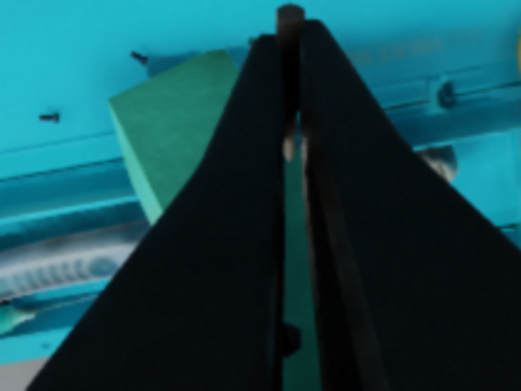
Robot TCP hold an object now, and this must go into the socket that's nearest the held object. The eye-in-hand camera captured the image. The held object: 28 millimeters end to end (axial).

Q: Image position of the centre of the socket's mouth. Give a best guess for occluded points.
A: [285, 339]
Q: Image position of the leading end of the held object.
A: [289, 159]
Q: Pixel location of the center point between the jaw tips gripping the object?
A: [288, 62]
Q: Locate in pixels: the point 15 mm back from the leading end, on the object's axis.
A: [289, 83]
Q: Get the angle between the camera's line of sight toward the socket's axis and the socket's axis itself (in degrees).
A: 30.8 degrees
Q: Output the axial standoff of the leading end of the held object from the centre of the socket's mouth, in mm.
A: 33 mm
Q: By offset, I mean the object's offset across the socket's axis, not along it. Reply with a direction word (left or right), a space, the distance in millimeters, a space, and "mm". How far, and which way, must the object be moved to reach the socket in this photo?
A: left 5 mm
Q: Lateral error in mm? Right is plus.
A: 5 mm
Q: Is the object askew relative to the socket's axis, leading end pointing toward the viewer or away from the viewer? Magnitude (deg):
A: Away, 1.3 degrees
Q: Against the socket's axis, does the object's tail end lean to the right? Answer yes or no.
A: Yes
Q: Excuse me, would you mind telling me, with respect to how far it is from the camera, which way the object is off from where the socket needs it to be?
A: Too far from the camera
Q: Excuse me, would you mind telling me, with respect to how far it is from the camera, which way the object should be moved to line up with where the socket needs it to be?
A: Nearer the camera
